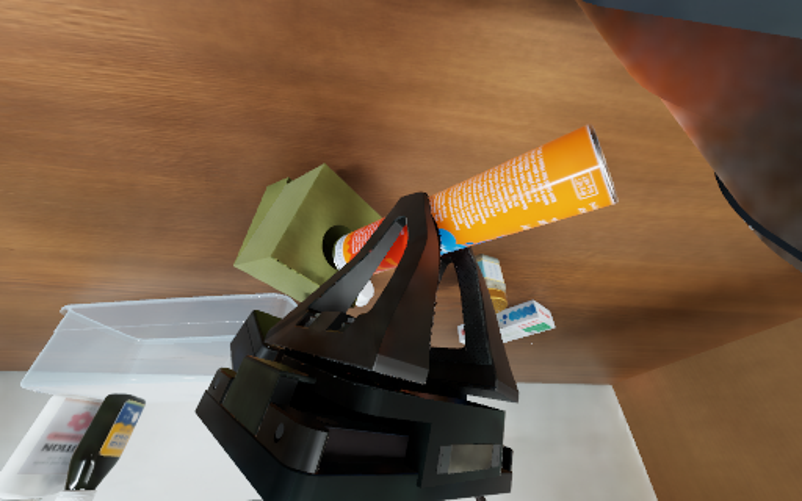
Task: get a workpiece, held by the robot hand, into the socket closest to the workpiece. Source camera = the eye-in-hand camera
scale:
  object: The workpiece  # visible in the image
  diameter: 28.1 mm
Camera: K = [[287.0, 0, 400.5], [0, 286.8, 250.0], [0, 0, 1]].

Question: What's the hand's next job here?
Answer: Swing the workpiece's rear end 7° toward the bottom of the picture, pivoting on its leading end. Move the workpiece 6.9 mm toward the top of the picture. Then push it straight in.

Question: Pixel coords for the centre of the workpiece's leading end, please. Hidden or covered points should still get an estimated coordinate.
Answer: (351, 257)

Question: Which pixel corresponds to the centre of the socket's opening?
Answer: (342, 247)

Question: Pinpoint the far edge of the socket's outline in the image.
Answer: (359, 244)

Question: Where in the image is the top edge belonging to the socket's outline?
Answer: (337, 225)

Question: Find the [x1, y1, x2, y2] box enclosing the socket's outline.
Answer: [322, 225, 359, 270]

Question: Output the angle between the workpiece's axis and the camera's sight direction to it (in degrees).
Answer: 42°

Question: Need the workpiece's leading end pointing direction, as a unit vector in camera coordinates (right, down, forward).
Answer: [-0.74, 0.25, 0.62]

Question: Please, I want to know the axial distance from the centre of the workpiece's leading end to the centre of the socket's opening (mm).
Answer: 7.1 mm

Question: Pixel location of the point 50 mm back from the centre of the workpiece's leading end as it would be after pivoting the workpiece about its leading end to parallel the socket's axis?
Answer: (415, 246)

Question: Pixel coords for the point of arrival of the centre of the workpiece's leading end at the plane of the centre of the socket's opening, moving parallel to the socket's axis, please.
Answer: (344, 258)
